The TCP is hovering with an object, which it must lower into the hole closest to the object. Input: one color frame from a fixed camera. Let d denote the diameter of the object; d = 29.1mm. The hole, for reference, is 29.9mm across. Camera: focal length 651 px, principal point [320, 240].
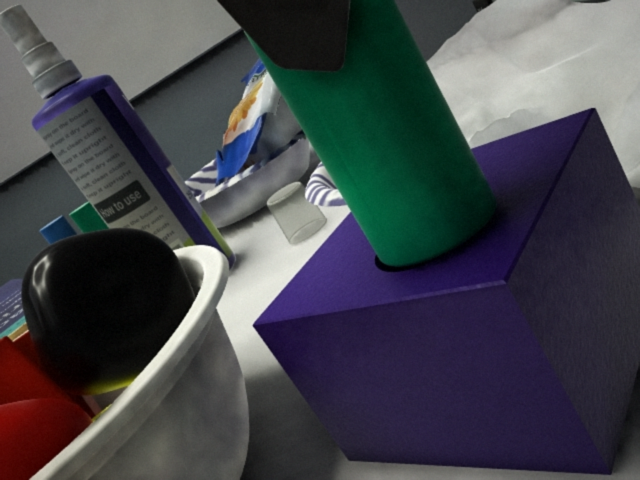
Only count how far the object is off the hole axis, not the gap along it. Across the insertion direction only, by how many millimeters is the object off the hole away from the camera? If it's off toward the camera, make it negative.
-3.1 mm

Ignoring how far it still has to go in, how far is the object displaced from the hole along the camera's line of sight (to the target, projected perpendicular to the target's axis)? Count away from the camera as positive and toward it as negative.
-3.1 mm

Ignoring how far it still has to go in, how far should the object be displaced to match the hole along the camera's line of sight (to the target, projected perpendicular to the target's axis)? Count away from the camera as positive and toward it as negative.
+3.1 mm

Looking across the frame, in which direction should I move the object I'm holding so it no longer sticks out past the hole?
To the left.

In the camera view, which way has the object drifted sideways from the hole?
To the right
